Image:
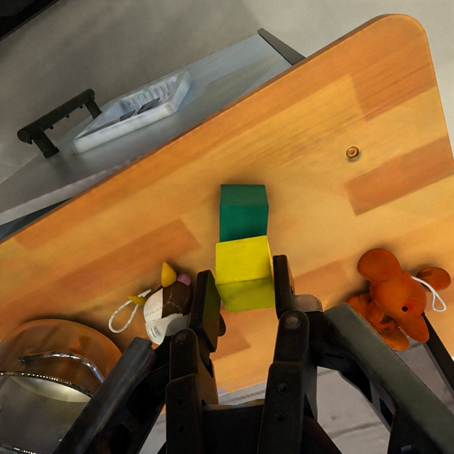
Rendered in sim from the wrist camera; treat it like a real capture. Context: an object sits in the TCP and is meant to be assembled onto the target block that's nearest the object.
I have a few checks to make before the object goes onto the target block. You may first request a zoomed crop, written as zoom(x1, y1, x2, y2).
zoom(160, 180, 320, 340)
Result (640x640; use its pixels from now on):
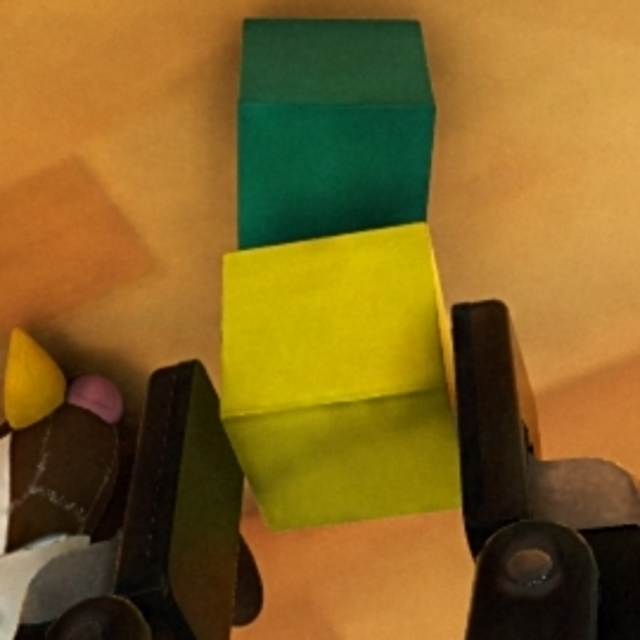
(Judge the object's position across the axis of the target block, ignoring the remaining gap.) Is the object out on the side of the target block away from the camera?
Yes
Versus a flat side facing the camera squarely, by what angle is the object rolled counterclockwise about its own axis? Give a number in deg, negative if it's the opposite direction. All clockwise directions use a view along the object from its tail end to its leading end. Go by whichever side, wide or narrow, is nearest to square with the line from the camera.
8
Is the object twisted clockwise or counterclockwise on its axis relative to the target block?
counterclockwise
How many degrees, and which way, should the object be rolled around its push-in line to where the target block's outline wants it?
13° clockwise.
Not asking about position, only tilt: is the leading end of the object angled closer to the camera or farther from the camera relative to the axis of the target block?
closer
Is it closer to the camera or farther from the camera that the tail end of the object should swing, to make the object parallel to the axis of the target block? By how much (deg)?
closer, 12 degrees
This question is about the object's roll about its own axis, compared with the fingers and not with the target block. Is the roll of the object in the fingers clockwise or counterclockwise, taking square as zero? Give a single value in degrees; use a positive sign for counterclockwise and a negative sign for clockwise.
-5
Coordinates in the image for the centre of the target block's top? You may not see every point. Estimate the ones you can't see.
(333, 188)
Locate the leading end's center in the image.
(342, 300)
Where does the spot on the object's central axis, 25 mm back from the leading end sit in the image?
(350, 441)
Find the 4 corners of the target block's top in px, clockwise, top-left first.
(236, 102), (438, 105), (423, 268), (236, 265)
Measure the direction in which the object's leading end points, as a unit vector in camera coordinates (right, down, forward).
[-0.01, -0.71, 0.71]
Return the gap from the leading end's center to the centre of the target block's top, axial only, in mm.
13 mm
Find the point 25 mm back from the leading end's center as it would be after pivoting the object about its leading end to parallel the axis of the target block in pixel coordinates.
(348, 415)
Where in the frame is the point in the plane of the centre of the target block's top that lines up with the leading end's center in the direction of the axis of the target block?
(339, 249)
